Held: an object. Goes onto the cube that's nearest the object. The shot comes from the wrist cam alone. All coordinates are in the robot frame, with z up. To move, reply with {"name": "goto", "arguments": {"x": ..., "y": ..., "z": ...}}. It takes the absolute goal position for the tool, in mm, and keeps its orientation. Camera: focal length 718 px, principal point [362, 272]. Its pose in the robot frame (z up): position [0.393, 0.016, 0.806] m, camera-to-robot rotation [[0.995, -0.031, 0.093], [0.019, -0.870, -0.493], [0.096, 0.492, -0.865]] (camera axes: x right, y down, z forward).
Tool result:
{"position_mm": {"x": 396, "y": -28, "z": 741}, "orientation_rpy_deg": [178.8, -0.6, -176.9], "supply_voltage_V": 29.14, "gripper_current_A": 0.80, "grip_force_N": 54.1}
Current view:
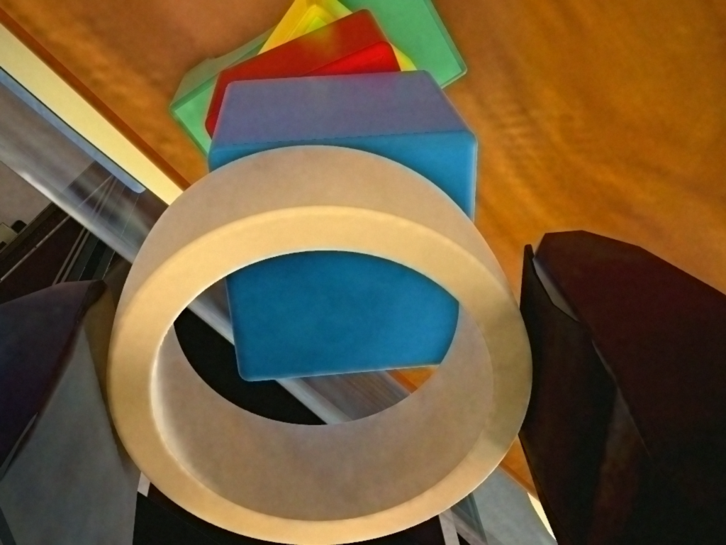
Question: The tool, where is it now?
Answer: {"x": 396, "y": -28, "z": 741}
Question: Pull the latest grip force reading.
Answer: 54.1 N
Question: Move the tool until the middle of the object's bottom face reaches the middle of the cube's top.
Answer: {"name": "goto", "arguments": {"x": 400, "y": -24, "z": 738}}
